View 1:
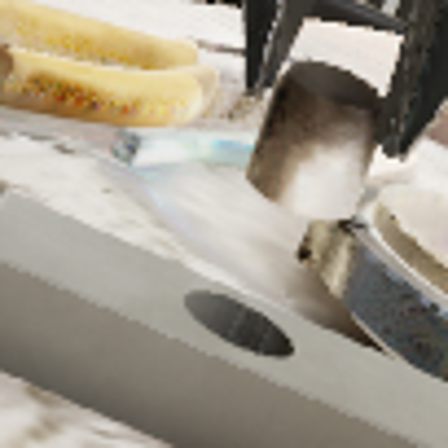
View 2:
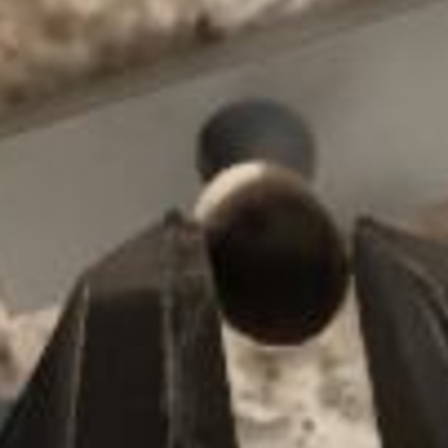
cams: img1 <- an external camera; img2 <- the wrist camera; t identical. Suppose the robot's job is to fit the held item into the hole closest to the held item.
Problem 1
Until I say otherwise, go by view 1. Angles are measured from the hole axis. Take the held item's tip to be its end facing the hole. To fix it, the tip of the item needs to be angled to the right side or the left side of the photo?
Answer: It needs to be angled to the left side.
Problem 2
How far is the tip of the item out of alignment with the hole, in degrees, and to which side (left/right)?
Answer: 5 degrees, right
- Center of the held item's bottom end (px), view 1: (300, 189)
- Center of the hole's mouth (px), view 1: (238, 323)
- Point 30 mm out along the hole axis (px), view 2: (260, 259)
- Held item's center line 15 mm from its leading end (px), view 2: (273, 270)
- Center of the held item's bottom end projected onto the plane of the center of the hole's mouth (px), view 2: (257, 164)
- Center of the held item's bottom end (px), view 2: (260, 230)
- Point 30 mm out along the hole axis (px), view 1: (327, 133)
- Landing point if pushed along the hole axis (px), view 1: (239, 321)
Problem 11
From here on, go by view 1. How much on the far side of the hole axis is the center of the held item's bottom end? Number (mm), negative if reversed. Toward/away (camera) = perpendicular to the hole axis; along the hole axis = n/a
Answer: 0.8
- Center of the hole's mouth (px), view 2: (256, 159)
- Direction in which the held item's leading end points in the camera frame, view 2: [0.02, -0.14, 0.99]
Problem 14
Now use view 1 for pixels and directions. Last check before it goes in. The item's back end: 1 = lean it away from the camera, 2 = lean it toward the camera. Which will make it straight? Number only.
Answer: 1
